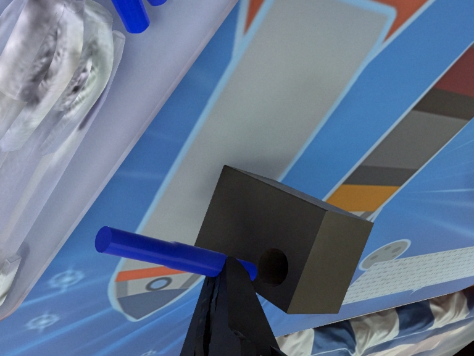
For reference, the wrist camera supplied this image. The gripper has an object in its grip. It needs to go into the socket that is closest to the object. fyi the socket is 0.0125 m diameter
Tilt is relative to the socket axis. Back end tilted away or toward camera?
toward
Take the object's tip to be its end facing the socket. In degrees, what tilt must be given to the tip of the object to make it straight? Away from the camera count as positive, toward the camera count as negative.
-3°
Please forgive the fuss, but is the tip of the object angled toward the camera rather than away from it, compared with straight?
No
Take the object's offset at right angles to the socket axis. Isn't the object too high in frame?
No
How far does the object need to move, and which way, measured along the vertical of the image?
2 mm toward the top
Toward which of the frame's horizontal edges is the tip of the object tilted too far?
Toward the bottom edge
